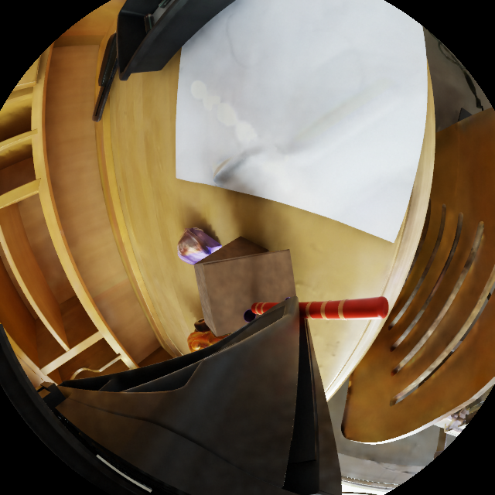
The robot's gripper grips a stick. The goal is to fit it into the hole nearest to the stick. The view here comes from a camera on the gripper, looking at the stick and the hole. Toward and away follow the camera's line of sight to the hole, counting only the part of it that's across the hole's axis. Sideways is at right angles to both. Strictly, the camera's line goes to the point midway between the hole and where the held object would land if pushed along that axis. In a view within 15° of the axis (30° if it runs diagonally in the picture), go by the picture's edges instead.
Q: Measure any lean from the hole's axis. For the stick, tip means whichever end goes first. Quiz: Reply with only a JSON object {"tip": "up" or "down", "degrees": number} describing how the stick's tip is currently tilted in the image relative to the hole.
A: {"tip": "down", "degrees": 8.6}

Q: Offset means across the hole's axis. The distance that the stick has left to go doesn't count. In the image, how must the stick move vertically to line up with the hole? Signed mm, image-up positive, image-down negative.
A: -6.0 mm

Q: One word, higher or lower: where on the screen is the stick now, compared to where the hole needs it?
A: higher

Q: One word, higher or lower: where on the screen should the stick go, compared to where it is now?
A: lower
